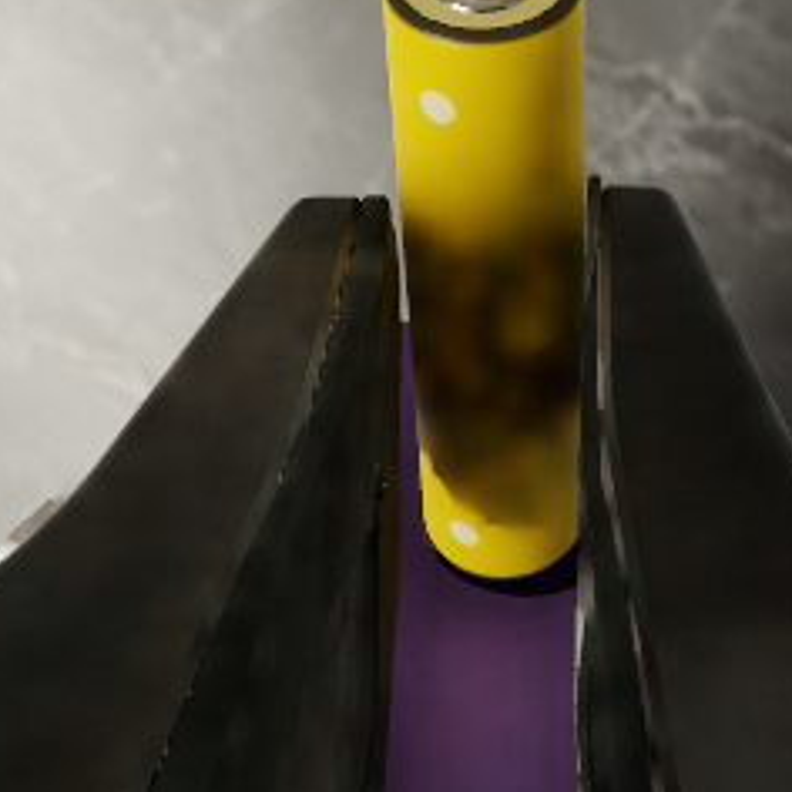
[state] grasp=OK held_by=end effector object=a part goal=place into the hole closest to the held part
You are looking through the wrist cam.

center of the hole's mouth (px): [528, 495]
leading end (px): [505, 521]
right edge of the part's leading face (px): [585, 518]
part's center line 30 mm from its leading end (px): [491, 166]
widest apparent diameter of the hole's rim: 228 px
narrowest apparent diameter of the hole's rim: 192 px
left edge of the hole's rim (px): [413, 499]
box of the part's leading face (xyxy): [425, 457, 584, 590]
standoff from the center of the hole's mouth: 2 mm
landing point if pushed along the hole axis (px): [506, 544]

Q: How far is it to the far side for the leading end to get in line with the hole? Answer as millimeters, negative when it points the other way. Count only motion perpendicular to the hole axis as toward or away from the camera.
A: 4

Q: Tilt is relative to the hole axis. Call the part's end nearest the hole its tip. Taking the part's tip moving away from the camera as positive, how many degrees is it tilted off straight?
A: -2°

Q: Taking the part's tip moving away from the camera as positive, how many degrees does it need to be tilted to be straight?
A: 2°

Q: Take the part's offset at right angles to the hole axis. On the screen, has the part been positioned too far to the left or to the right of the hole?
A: It has been positioned too far to the left.

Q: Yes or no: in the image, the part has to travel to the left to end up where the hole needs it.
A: No
